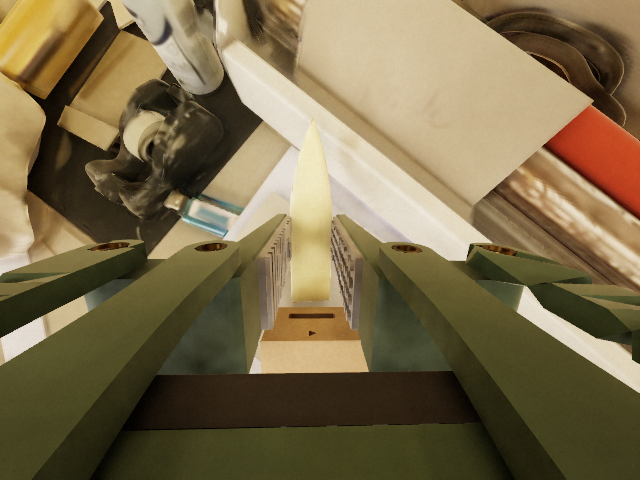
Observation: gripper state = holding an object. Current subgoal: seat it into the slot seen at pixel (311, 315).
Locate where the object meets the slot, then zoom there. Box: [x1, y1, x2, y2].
[220, 140, 430, 350]
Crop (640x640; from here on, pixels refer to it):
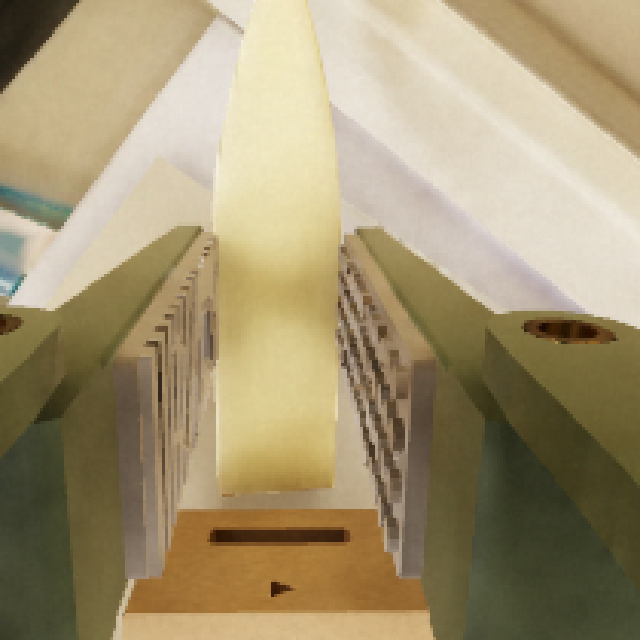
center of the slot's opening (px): (280, 536)
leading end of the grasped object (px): (276, 490)
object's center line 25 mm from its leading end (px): (277, 366)
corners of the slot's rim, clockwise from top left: (210, 529), (349, 528), (352, 543), (207, 544)
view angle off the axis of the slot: 61 degrees
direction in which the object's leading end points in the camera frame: [-0.01, 0.98, 0.22]
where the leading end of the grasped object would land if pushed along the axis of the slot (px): (276, 492)
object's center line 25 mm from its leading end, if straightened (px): (277, 365)

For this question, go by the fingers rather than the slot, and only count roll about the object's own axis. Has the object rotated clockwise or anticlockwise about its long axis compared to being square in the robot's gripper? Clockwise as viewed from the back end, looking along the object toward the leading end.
anticlockwise

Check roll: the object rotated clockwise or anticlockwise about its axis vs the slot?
anticlockwise

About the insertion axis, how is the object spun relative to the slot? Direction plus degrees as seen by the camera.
CCW 9°

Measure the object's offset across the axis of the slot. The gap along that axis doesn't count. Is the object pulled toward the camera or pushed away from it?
pushed

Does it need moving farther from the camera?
No.

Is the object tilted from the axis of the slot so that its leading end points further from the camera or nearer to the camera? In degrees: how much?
2 degrees further
